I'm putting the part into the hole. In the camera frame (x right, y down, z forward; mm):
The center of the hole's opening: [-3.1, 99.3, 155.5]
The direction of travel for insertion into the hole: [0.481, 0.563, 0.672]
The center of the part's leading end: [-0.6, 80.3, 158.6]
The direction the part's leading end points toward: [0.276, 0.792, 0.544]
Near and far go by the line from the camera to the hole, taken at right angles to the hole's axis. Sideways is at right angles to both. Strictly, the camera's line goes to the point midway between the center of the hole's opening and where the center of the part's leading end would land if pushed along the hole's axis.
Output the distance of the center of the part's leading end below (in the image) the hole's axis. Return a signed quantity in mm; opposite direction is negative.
-18

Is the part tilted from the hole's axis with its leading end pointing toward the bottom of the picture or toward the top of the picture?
Down

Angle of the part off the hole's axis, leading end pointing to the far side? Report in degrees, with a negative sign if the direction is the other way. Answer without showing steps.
6

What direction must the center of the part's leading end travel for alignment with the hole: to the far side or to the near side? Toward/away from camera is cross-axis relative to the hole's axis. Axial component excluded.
Far side
